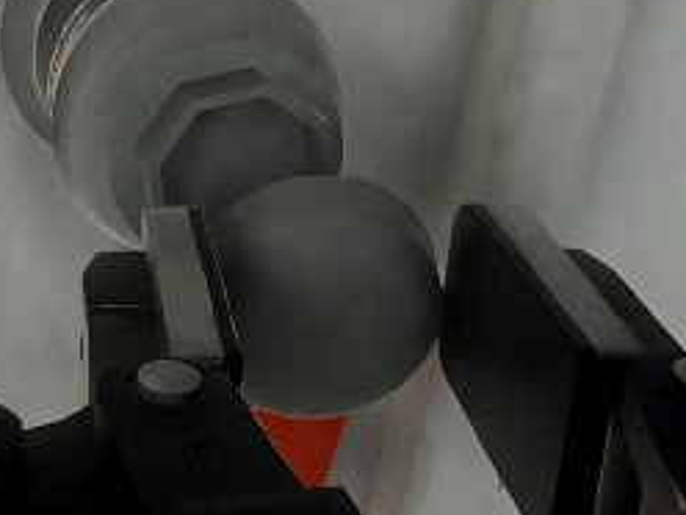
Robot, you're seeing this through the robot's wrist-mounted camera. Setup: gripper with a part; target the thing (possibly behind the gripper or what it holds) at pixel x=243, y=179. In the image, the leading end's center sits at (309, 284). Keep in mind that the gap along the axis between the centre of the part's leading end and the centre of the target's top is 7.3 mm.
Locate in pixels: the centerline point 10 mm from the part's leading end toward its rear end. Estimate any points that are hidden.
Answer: (325, 334)
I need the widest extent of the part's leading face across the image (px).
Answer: 255 px
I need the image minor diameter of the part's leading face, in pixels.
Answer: 203 px
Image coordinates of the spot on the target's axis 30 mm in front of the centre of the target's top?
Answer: (318, 281)
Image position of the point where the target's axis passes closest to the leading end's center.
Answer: (259, 201)
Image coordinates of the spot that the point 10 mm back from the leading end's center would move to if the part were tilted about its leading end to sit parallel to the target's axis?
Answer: (335, 320)
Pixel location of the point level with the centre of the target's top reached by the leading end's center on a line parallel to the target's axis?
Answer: (291, 259)
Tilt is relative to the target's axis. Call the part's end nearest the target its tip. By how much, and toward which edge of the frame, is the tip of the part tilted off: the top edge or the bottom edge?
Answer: 10° toward the top edge
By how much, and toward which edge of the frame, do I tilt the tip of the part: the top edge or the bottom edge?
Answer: 10° toward the bottom edge
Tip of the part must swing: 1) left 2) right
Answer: 1
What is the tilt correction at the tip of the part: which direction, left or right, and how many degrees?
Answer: Left, 6°
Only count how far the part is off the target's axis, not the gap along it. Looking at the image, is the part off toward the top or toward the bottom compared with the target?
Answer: It's off toward the bottom of the image.
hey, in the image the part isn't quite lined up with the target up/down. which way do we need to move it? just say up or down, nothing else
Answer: up
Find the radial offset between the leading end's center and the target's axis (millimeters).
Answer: 13 mm
